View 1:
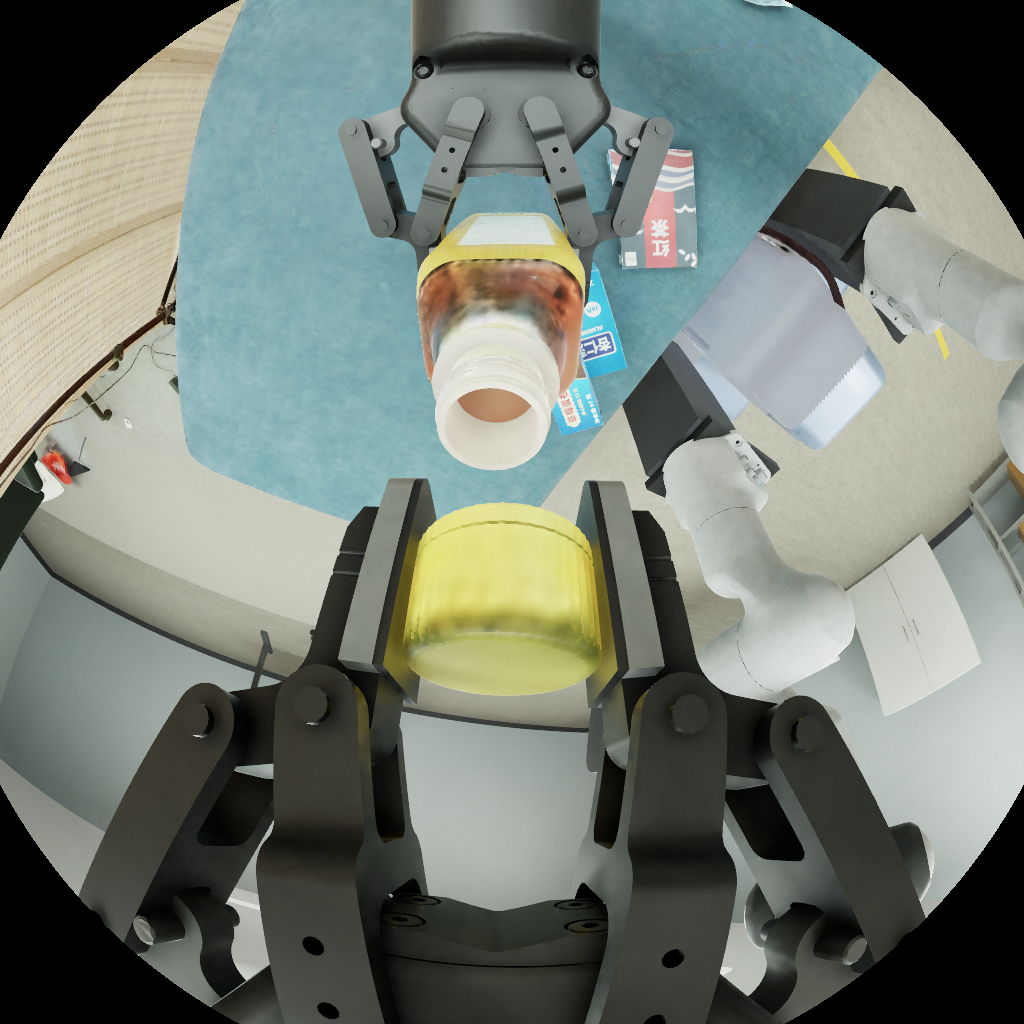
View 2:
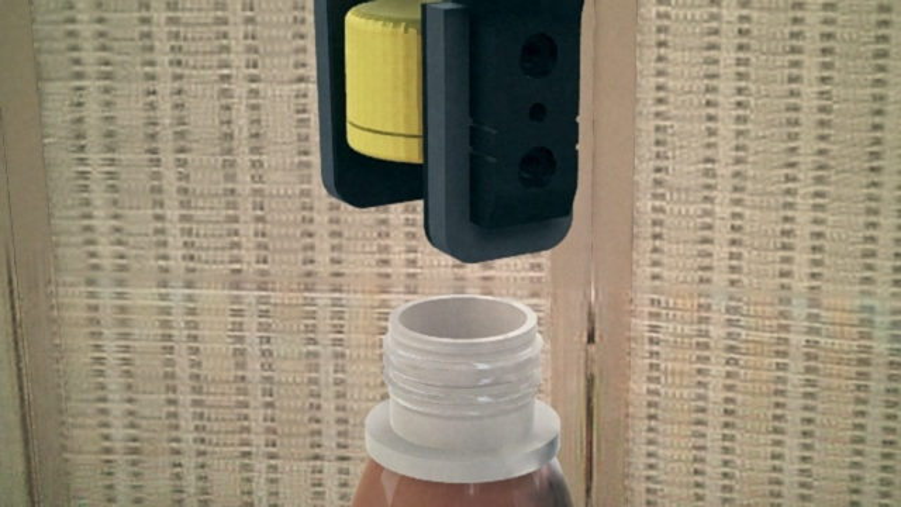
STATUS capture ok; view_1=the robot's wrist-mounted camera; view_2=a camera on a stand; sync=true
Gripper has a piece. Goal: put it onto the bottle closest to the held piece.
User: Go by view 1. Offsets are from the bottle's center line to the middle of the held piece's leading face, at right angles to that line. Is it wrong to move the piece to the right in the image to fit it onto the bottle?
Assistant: Yes
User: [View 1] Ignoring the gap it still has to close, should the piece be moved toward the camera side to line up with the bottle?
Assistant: Yes
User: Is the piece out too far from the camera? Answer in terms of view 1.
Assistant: Yes
